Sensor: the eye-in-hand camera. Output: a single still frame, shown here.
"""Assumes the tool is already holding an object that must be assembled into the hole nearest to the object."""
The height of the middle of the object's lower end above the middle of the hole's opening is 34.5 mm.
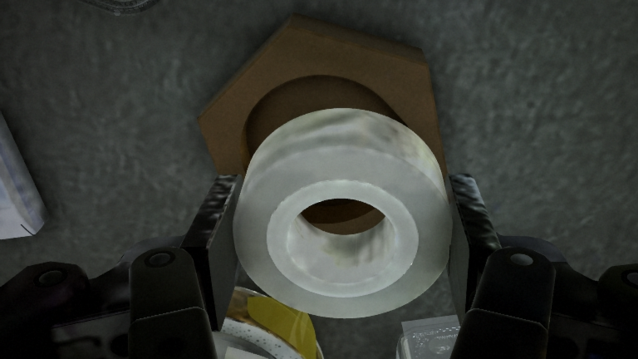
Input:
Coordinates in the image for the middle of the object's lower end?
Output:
(347, 196)
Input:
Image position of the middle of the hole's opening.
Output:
(325, 154)
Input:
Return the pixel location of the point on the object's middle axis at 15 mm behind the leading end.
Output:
(346, 230)
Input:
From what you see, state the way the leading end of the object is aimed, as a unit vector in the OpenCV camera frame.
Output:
[0.05, -0.55, 0.84]
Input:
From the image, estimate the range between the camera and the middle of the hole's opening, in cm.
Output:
18.6 cm
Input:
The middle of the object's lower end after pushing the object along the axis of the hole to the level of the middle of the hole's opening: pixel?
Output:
(347, 143)
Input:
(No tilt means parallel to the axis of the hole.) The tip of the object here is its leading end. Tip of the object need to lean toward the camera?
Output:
No
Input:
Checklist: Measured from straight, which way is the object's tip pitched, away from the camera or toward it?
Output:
The tip is pitched 5° toward the camera.
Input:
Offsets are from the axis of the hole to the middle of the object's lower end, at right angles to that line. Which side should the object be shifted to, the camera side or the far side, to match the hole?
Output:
The far side, 4.3 mm.
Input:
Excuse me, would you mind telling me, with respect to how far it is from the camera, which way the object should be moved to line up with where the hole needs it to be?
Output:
Farther from the camera
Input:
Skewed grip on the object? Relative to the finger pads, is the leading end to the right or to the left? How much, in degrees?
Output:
0°
